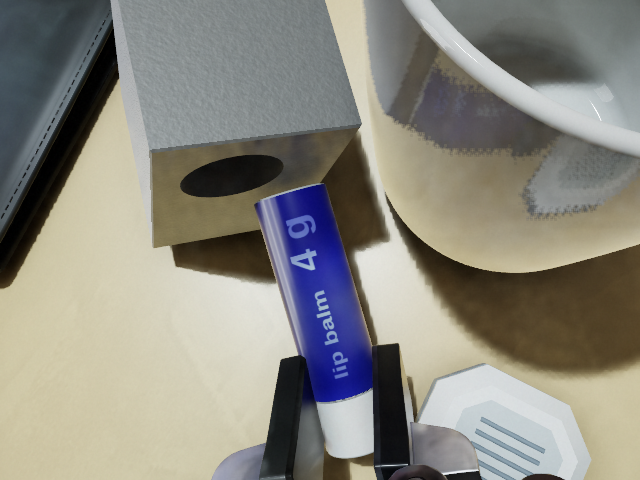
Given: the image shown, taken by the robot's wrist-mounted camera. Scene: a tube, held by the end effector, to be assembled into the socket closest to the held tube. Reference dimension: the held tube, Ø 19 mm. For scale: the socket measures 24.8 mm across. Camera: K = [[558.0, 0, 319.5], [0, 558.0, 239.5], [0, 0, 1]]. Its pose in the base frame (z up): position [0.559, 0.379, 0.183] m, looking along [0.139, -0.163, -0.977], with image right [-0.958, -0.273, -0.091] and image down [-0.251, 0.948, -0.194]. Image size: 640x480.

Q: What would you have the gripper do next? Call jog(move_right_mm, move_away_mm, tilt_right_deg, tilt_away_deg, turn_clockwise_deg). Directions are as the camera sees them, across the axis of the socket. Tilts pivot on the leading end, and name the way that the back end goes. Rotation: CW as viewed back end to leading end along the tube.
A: jog(-12.5, -9.6, -2, -14, 0)
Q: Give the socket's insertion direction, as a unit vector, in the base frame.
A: [0.51, -0.86, 0.00]
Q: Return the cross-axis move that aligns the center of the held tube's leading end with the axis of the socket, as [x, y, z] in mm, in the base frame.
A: [9.8, 5.8, 11.0]
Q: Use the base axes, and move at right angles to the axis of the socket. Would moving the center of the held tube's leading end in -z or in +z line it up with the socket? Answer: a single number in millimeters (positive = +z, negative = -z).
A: 11.0
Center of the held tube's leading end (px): (289, 192)
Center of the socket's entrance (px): (232, 177)
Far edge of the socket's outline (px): (239, 193)
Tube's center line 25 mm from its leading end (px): (316, 286)
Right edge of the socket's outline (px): (283, 165)
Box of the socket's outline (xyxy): [180, 154, 283, 197]
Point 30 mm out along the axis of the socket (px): (262, 299)
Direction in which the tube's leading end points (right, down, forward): [-0.28, -0.96, -0.03]
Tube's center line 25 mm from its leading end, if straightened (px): (313, 286)
